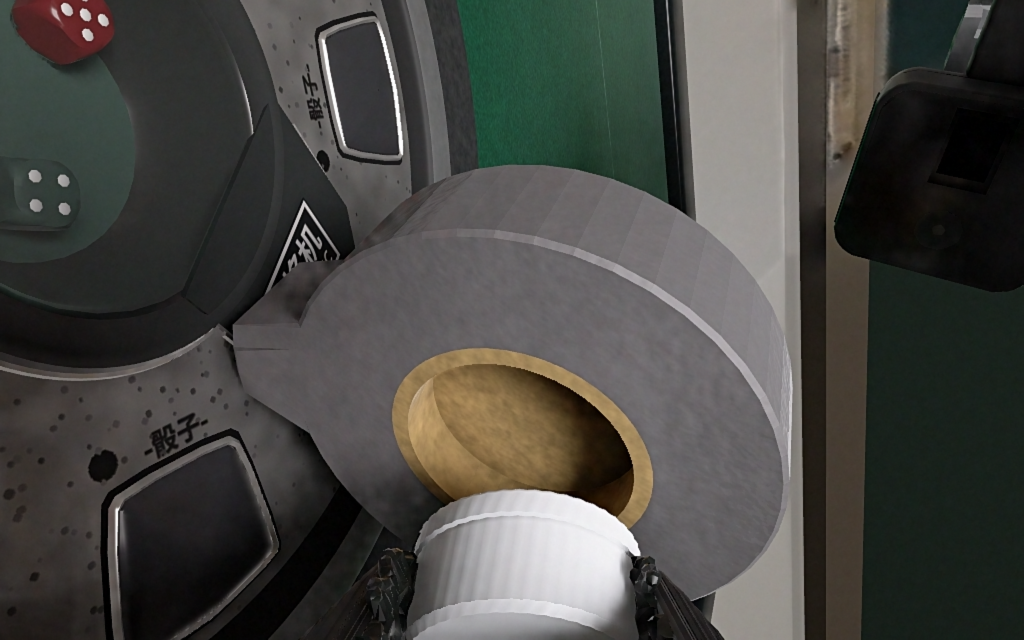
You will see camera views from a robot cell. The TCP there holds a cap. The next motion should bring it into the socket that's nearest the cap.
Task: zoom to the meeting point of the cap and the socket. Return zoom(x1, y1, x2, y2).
zoom(270, 190, 720, 640)
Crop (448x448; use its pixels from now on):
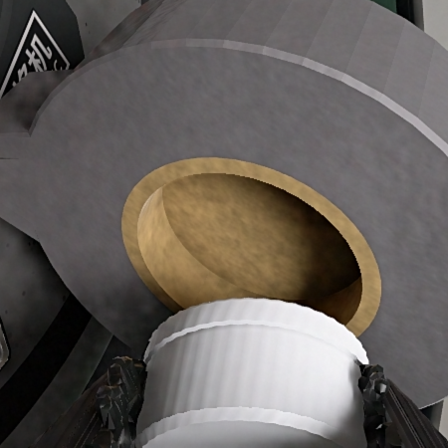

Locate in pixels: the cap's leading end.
(256, 362)

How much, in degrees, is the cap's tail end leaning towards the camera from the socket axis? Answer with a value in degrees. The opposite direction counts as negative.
-1

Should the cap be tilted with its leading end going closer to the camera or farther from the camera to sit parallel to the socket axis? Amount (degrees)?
1° farther

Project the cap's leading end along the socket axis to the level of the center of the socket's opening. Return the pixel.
(274, 311)

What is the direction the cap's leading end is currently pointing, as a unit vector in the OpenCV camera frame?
[0.07, -0.66, 0.75]

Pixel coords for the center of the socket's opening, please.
(245, 265)

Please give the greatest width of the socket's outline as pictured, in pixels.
237

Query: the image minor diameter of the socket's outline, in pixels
153

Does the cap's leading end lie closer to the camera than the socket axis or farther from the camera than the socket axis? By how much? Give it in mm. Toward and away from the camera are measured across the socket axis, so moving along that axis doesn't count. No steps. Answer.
7 mm farther

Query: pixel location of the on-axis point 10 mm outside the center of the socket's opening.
(221, 319)
